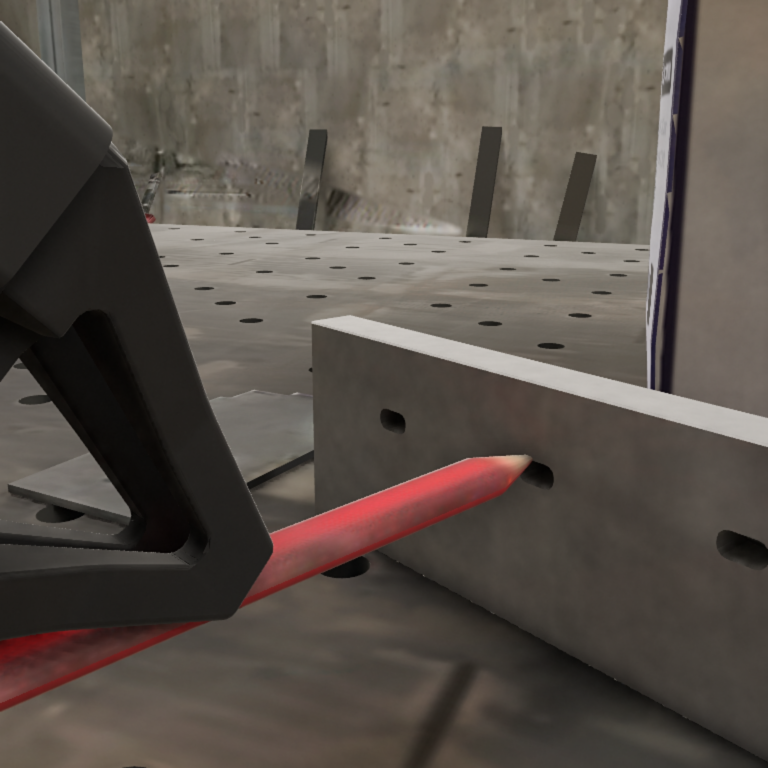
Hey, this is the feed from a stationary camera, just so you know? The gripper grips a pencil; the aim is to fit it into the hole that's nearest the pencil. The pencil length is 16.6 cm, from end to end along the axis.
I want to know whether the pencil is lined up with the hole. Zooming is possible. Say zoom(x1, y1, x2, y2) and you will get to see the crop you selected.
zoom(450, 370, 620, 540)
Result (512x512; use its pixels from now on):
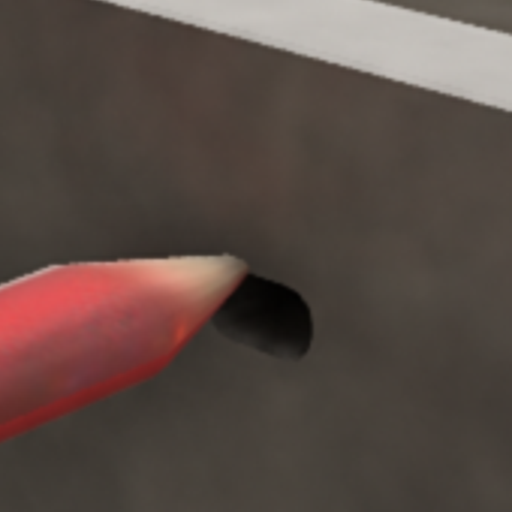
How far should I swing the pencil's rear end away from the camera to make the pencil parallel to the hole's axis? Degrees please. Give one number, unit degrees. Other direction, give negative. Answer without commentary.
0
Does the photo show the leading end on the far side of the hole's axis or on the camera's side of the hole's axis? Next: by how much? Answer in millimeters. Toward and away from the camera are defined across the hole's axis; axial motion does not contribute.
2.3 mm to the camera's side
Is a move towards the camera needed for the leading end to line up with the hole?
No
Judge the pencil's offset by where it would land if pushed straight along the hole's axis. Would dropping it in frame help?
Yes
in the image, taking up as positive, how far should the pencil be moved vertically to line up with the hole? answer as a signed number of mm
-4.0 mm
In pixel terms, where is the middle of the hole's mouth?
(258, 313)
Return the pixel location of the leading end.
(235, 265)
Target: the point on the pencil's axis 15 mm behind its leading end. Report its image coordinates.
(101, 320)
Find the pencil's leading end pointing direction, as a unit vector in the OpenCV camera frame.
[0.75, -0.21, 0.63]
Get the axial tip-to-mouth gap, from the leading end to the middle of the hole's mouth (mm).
3.0
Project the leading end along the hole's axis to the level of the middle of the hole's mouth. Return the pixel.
(261, 257)
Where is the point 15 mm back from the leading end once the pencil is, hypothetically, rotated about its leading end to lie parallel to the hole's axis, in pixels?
(98, 311)
